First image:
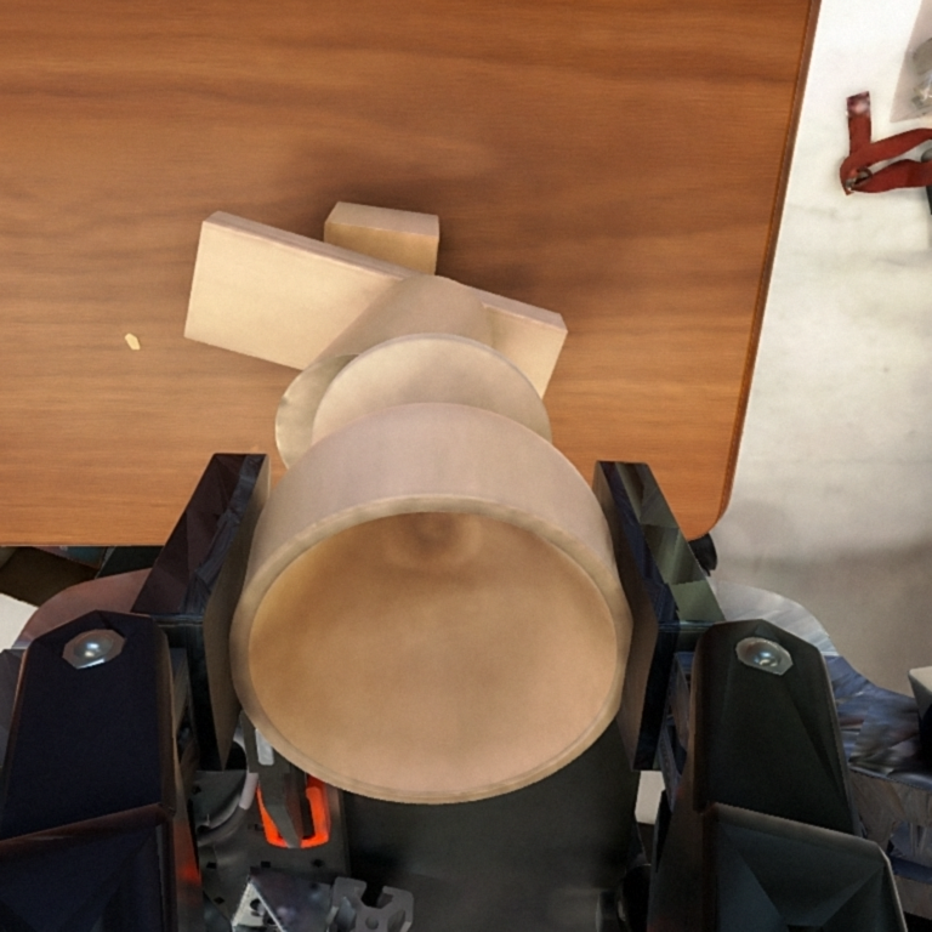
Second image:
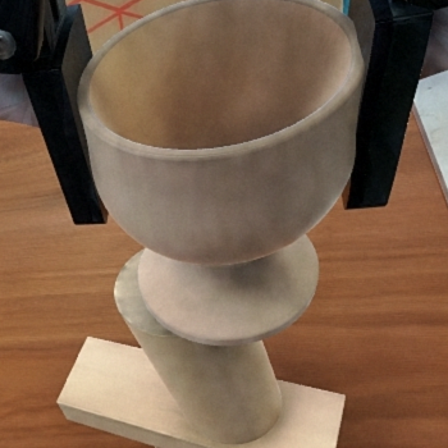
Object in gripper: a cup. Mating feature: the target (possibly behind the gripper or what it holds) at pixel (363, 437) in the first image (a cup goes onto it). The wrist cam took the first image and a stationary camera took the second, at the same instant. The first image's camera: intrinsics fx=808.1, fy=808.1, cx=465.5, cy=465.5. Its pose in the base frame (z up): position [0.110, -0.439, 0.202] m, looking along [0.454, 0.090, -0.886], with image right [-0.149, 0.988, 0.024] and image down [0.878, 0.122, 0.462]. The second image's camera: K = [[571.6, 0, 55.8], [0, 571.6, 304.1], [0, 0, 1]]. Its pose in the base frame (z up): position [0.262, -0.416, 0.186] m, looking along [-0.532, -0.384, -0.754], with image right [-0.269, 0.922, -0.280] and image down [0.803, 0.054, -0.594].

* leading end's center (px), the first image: (432, 441)
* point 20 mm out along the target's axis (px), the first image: (352, 493)
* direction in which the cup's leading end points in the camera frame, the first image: [-0.04, -0.48, 0.88]
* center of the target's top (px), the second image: (174, 284)
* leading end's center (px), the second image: (224, 276)
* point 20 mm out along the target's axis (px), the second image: (163, 229)
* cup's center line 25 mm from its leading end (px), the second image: (220, 203)
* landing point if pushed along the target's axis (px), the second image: (225, 280)
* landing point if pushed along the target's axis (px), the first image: (432, 437)

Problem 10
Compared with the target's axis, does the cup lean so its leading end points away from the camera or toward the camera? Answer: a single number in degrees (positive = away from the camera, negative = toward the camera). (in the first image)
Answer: -1

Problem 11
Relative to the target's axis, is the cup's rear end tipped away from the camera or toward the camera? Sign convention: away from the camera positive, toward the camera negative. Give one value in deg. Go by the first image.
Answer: +1
